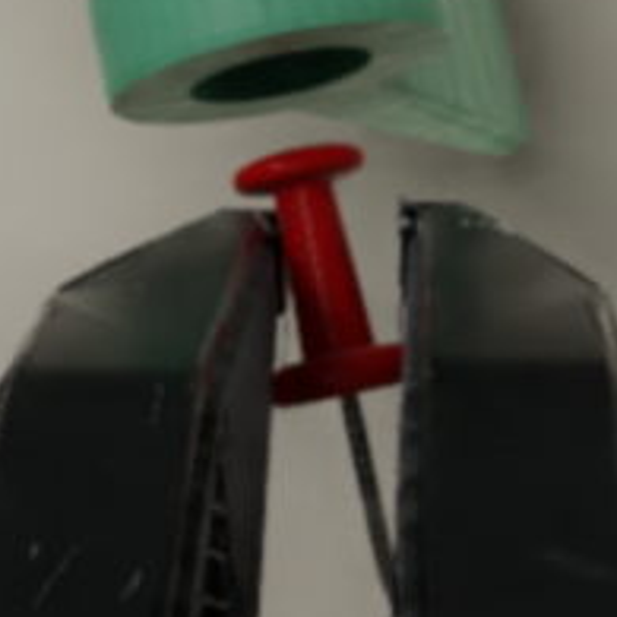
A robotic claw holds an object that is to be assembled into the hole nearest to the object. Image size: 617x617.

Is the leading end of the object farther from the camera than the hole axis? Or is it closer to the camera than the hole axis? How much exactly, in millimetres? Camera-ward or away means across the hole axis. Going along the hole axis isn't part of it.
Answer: 2 mm farther
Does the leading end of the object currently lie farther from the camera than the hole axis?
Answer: yes
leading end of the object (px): (294, 149)
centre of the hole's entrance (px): (280, 75)
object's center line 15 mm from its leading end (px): (358, 438)
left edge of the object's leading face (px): (228, 164)
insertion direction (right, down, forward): [-0.20, -0.96, 0.21]
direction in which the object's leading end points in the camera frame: [-0.21, -0.97, 0.15]
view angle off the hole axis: 77°
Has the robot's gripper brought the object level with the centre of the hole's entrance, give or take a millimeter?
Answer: no
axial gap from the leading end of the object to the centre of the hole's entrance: 3 mm
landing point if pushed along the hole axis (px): (280, 86)
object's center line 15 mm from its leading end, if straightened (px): (356, 438)
